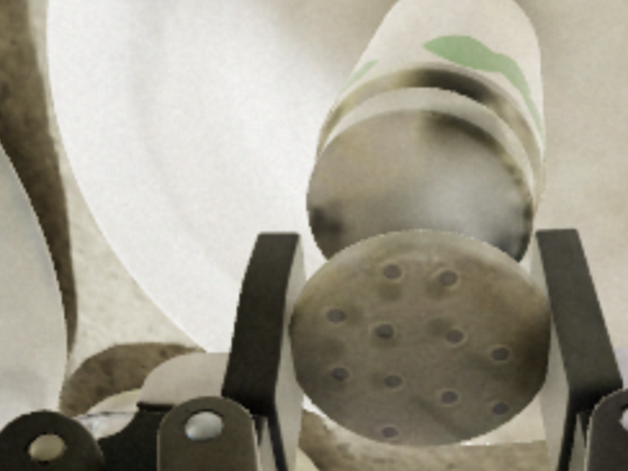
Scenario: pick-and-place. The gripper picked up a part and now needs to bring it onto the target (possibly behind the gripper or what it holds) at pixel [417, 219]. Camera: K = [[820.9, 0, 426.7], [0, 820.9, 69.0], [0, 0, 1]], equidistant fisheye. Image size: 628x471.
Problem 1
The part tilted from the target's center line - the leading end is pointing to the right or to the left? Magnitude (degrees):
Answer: 7° left
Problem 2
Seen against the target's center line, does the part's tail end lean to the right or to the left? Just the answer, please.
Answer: right
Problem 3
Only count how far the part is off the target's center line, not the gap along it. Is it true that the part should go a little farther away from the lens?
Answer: No
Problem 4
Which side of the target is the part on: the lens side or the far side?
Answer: the far side
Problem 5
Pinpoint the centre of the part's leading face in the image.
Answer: (421, 337)
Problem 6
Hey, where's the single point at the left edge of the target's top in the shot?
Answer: (304, 193)
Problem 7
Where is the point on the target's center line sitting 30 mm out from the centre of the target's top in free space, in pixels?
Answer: (392, 319)
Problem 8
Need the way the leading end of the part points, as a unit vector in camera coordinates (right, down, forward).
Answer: [-0.01, -0.34, 0.94]
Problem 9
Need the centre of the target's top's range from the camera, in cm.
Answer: 14.5 cm
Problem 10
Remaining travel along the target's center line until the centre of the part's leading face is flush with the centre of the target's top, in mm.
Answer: 27.9 mm
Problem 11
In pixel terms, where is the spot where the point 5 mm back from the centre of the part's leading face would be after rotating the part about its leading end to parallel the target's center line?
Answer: (417, 358)
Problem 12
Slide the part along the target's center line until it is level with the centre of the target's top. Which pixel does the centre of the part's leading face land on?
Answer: (439, 242)
